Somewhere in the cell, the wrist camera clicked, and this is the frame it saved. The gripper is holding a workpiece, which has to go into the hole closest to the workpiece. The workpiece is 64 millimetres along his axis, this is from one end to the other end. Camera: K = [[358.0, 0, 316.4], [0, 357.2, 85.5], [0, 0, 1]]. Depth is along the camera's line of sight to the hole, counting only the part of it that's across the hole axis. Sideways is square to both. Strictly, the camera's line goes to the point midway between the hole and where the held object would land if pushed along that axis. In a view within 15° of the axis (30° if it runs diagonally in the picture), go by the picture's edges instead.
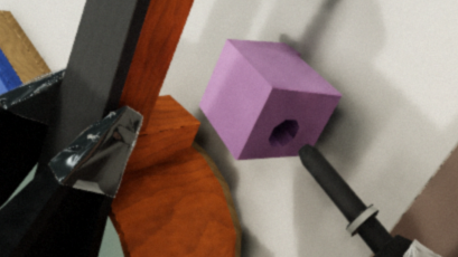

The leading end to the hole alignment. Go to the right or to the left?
left

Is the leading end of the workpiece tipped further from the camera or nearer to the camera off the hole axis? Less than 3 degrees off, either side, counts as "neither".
nearer

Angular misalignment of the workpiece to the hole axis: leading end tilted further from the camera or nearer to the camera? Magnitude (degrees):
nearer, 13 degrees
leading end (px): (303, 148)
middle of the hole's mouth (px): (284, 133)
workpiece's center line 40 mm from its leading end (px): (384, 246)
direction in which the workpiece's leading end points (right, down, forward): [-0.62, -0.66, 0.43]
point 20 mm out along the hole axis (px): (315, 170)
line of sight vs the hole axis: 54 degrees
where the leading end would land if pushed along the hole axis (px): (285, 128)
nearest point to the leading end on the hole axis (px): (301, 153)
